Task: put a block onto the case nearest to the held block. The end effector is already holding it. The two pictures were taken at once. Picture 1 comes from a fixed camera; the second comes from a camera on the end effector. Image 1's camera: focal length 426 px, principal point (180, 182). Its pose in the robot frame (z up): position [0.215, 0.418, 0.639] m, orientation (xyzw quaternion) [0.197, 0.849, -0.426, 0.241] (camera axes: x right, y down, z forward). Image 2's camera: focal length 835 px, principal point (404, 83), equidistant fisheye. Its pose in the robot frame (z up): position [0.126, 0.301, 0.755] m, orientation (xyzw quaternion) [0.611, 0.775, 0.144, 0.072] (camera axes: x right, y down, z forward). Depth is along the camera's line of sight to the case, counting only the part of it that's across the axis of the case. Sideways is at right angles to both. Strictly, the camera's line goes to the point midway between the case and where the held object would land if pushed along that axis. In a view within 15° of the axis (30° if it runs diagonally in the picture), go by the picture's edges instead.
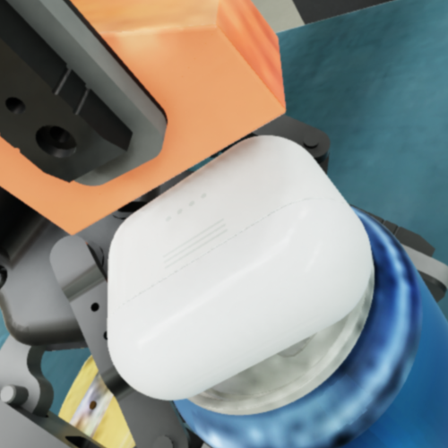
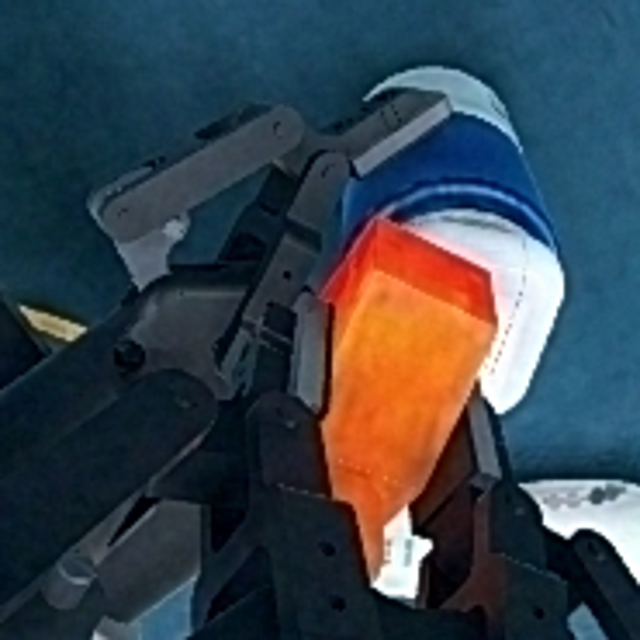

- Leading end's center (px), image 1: (170, 142)
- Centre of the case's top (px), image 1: (190, 226)
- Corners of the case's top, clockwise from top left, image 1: (109, 225), (256, 125), (319, 228), (107, 351)
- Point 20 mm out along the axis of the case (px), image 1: (122, 158)
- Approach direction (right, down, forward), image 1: [0.58, 0.63, 0.52]
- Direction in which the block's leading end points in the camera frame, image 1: [0.66, 0.59, 0.47]
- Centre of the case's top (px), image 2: (465, 348)
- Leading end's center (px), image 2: (365, 335)
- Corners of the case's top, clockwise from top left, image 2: (419, 265), (556, 288), (505, 418), (378, 401)
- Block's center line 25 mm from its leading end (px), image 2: (361, 411)
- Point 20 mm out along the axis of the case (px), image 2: (476, 399)
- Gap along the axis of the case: 4.2 mm
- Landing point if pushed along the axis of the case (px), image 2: (365, 325)
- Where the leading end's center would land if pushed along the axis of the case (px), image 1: (180, 154)
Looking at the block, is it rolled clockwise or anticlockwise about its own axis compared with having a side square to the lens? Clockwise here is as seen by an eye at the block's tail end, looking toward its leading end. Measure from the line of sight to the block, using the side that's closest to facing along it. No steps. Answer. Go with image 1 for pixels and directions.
Clockwise
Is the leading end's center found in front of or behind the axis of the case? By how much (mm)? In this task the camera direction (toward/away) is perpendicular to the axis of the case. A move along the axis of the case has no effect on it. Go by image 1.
24.0 mm behind
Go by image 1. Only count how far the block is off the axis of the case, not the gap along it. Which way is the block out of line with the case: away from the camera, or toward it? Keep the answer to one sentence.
It is out of line away from the camera.
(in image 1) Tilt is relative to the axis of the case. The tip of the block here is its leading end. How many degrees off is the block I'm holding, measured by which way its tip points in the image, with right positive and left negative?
5°
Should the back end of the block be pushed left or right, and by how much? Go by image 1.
Right, 5°
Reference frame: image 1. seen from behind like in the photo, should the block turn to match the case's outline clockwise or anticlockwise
anticlockwise
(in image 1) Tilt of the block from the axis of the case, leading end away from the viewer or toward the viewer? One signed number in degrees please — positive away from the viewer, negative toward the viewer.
-3
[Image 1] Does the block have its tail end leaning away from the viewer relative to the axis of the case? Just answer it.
Yes
